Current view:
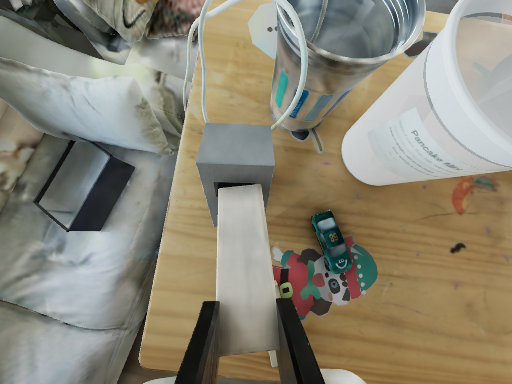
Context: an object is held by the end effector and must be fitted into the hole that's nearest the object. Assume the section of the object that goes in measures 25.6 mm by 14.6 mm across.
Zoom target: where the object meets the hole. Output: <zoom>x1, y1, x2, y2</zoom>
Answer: <zoom>120, 74, 430, 384</zoom>
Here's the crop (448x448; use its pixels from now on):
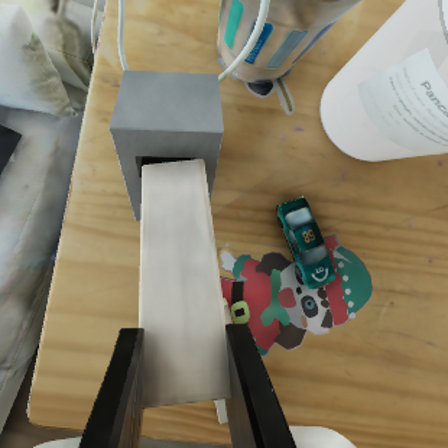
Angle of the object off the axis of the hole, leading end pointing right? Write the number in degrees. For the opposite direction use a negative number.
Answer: -5.1
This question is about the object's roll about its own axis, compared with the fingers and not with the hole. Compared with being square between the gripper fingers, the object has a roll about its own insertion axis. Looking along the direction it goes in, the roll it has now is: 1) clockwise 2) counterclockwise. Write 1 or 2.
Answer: 2
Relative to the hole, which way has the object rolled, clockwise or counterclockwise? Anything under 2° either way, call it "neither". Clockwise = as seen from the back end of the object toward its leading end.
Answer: Counterclockwise
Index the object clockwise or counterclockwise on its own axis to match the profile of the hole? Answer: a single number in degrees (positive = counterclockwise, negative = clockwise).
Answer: -6.1
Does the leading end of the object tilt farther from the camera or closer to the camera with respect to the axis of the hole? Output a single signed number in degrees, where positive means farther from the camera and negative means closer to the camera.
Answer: -2.9
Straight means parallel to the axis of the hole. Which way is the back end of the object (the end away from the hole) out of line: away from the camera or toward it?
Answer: Away from the camera
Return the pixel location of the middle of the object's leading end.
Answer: (174, 170)
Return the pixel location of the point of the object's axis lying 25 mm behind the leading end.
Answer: (178, 225)
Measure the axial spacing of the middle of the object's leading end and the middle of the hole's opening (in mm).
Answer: 4
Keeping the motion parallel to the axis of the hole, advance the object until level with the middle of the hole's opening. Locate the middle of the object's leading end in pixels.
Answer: (175, 164)
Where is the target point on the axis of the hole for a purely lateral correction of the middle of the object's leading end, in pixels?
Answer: (166, 174)
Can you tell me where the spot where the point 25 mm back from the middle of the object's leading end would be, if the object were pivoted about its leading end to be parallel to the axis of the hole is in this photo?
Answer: (172, 223)
